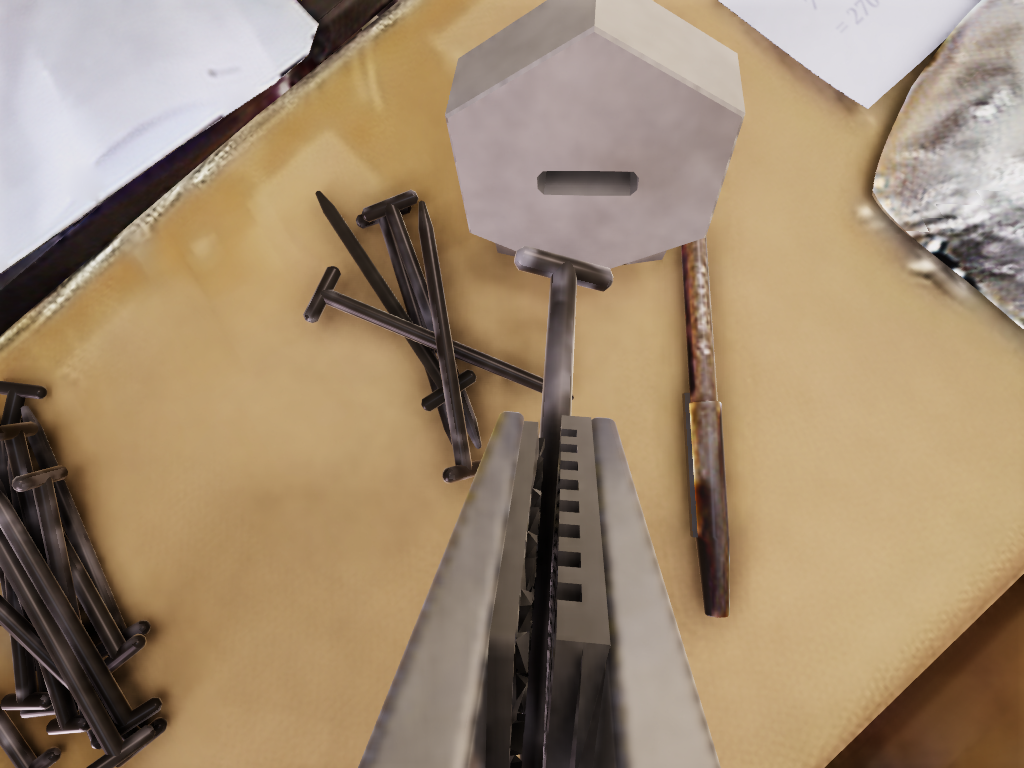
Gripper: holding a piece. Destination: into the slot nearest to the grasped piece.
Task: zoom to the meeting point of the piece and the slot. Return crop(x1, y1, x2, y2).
crop(310, 60, 890, 640)
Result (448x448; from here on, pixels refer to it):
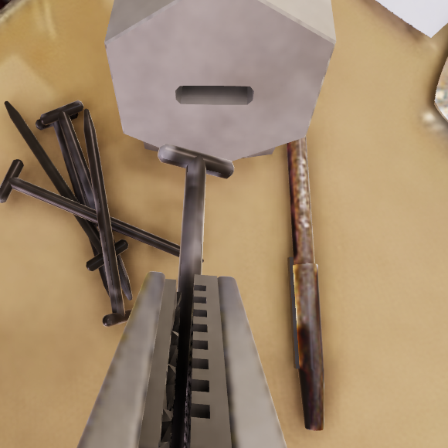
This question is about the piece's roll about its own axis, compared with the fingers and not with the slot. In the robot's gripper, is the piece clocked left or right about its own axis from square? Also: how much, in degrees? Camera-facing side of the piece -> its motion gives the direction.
18 deg right
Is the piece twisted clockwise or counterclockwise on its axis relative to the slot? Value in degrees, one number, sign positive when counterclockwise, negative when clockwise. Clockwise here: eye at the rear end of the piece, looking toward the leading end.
-21
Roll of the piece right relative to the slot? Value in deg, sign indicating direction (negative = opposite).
21
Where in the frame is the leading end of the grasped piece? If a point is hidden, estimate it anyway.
(196, 154)
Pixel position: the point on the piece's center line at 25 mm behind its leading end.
(191, 240)
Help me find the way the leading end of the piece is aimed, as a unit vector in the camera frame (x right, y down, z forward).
[0.09, -0.88, 0.46]
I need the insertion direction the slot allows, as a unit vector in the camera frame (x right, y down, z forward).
[0.10, -0.88, 0.46]
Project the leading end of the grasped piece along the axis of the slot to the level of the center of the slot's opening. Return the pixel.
(201, 95)
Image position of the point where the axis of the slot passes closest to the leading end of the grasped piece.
(210, 154)
